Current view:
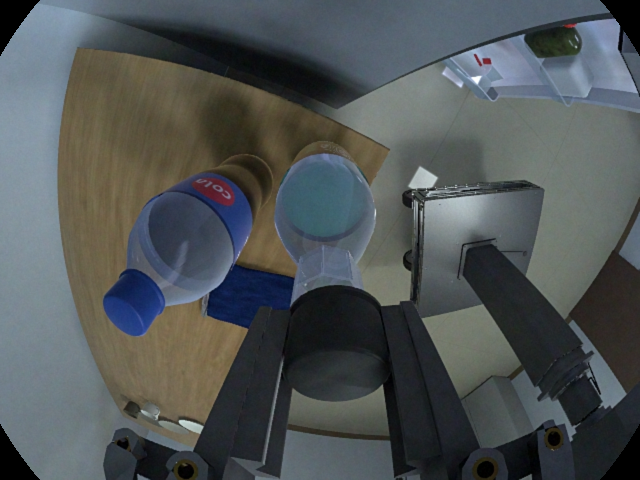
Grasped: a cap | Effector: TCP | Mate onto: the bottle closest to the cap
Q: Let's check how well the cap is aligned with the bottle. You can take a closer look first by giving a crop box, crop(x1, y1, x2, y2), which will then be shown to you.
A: crop(240, 240, 430, 430)
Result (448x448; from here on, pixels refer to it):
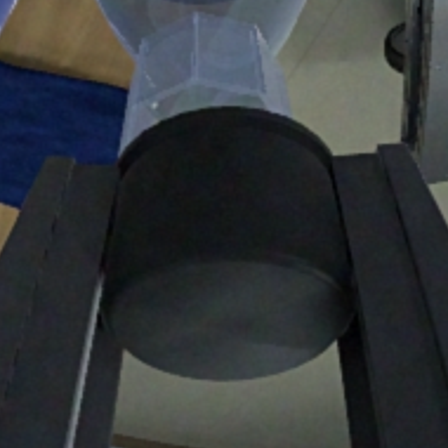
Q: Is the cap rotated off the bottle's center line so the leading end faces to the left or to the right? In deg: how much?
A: Right, 1°
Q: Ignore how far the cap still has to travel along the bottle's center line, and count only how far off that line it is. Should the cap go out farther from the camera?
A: No
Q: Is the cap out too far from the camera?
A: Yes
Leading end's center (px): (225, 197)
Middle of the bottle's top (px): (206, 150)
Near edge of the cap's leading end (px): (222, 105)
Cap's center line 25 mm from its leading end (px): (229, 325)
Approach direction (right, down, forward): [0.01, -0.46, 0.89]
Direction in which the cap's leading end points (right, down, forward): [0.02, -0.45, 0.89]
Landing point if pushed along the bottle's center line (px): (223, 156)
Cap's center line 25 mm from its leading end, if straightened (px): (232, 326)
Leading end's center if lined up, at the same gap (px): (207, 190)
